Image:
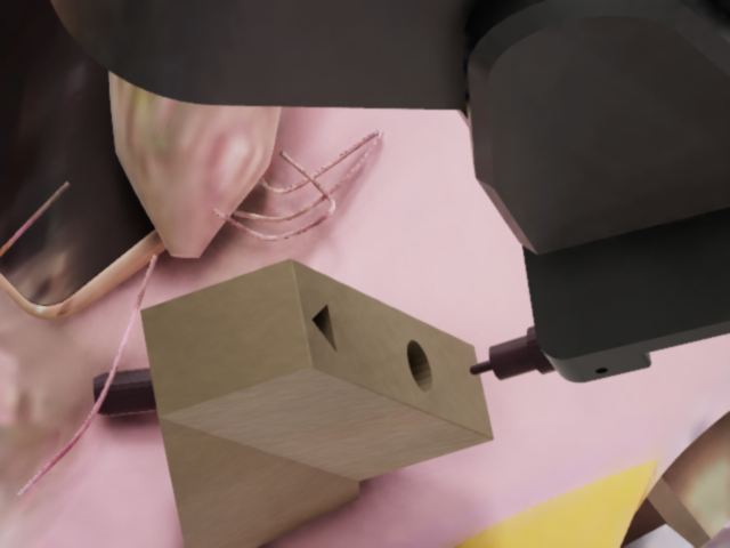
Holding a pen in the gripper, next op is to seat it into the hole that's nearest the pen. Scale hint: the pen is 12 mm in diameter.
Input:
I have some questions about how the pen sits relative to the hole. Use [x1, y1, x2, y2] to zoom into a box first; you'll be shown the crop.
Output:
[370, 270, 580, 480]
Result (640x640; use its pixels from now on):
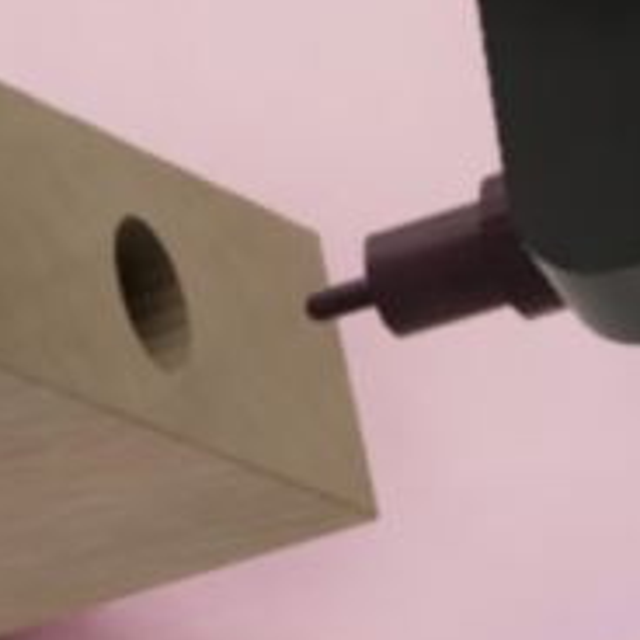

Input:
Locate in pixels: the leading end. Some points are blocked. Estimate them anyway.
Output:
(306, 310)

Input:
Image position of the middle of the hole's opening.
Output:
(153, 296)

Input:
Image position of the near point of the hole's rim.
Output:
(124, 305)

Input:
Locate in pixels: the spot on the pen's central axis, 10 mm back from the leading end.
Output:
(419, 275)

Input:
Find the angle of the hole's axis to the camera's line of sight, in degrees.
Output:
69.6

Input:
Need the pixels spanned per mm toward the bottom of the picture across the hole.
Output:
12.5

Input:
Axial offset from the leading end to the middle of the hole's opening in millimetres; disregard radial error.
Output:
10.5 mm

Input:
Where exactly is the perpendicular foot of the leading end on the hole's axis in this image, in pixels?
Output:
(271, 258)

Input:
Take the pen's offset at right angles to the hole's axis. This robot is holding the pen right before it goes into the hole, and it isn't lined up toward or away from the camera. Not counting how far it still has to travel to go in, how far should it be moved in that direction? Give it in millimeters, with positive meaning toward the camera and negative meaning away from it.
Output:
+4.1 mm

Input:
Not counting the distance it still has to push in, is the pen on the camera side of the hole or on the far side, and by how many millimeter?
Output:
On the far side, 4.1 mm.

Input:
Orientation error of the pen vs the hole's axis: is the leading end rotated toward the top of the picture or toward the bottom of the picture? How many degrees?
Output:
0.5° up
